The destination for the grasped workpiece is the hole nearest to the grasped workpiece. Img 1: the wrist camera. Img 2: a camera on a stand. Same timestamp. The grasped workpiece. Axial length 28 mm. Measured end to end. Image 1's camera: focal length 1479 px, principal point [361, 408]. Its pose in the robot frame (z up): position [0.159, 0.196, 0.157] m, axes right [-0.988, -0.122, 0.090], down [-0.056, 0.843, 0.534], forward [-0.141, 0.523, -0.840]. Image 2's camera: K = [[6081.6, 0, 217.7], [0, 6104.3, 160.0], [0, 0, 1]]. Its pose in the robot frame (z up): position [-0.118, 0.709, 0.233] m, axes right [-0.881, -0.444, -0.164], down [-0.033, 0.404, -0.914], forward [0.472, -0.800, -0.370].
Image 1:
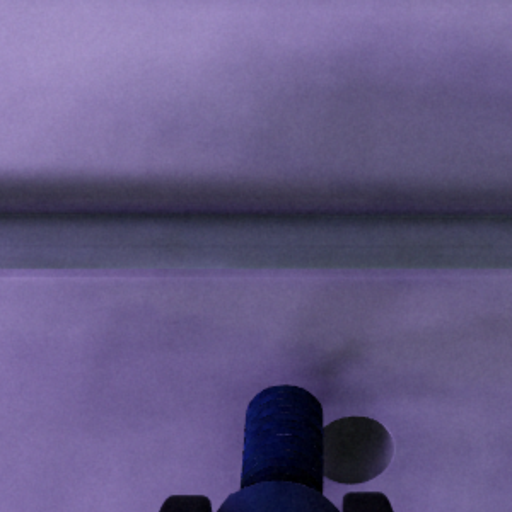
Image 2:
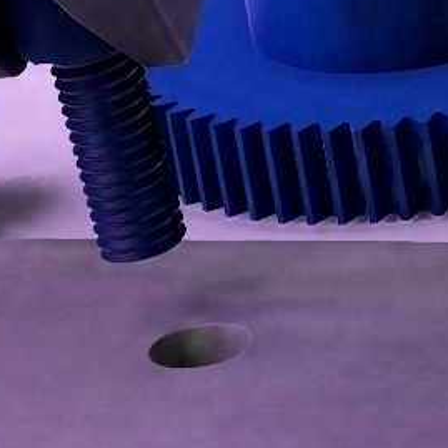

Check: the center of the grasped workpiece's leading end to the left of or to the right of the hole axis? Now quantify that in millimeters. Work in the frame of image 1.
6.9 mm left
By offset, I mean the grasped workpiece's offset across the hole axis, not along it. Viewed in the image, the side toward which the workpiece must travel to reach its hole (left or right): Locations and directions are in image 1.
Right
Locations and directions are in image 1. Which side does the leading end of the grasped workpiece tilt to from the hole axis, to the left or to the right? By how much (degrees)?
4 degrees right
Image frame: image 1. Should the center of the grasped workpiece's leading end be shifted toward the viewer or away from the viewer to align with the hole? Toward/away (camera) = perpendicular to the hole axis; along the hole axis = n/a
away
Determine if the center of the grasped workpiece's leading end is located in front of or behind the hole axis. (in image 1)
in front
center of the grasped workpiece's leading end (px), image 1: [284, 413]
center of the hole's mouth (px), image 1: [353, 451]
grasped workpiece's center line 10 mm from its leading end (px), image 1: [281, 468]
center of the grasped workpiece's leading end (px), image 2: [143, 244]
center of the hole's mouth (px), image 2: [200, 344]
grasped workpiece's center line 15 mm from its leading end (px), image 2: [103, 90]
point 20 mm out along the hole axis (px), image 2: [162, 136]
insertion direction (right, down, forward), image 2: [0.16, 0.91, 0.37]
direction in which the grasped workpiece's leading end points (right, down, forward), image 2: [0.23, 0.91, 0.34]
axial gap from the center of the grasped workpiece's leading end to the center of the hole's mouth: 5.7 mm
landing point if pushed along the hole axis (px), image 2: [154, 301]
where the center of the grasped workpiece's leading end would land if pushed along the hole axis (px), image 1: [282, 385]
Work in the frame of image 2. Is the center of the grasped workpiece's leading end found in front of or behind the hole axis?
behind
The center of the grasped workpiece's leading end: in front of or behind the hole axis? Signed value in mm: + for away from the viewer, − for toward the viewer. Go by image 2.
11.4
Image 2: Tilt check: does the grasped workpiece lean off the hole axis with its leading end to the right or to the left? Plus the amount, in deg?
4 degrees right
